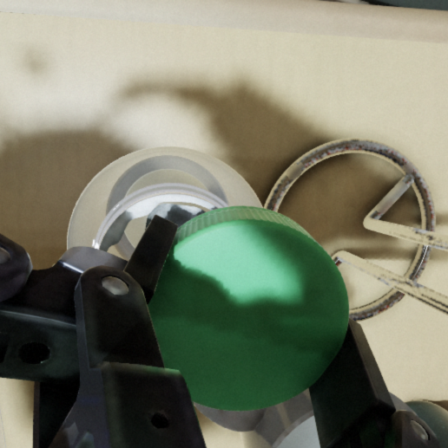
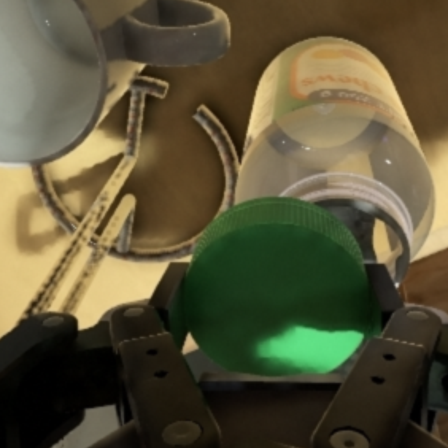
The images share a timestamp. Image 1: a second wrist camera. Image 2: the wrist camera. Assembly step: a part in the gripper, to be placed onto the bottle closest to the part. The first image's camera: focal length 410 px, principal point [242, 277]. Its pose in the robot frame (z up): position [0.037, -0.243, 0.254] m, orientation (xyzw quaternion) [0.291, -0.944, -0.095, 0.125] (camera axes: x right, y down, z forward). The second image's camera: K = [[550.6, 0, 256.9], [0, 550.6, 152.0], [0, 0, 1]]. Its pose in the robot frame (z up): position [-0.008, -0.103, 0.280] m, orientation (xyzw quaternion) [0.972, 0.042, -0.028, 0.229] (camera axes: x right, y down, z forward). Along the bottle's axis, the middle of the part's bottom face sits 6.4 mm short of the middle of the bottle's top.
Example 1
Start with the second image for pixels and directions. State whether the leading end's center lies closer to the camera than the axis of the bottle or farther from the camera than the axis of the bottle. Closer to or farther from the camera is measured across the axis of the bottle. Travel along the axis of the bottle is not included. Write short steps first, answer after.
The second image: leading end at [277, 275], bottle at [338, 258]
The first image: leading end at [239, 297], bottle at [175, 271]
Let g be the gap along the axis, d the offset away from the second image's camera, and s the offset to the right in the second image
s ≈ -20.9 mm
In the second image it looks 4.3 mm out along the axis: 0.61 g + 0.79 d + 0.07 s = 4.3
In the first image it looks 10.6 mm out along the axis: 0.24 g - 0.82 d - 0.52 s = 10.6
Solving: g = 6.5 mm, d = 2.2 mm
Answer: Farther
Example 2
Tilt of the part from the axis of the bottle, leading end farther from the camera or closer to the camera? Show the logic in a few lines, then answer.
If it were straight, the part would be seen about 39° from end-on
It's seen about 32° from end-on
Its tail end leans 39 - 32 = 7° closer to the camera, so its leading end points farther from the camera
Answer: Farther
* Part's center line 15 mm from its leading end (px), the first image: [244, 318]
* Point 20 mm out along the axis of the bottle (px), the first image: [177, 288]
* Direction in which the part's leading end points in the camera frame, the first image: [-0.10, -0.35, 0.93]
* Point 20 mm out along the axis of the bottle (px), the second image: [342, 298]
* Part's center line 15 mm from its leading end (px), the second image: [276, 301]
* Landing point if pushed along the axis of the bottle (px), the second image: [277, 263]
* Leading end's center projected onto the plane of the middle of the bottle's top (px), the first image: [236, 292]
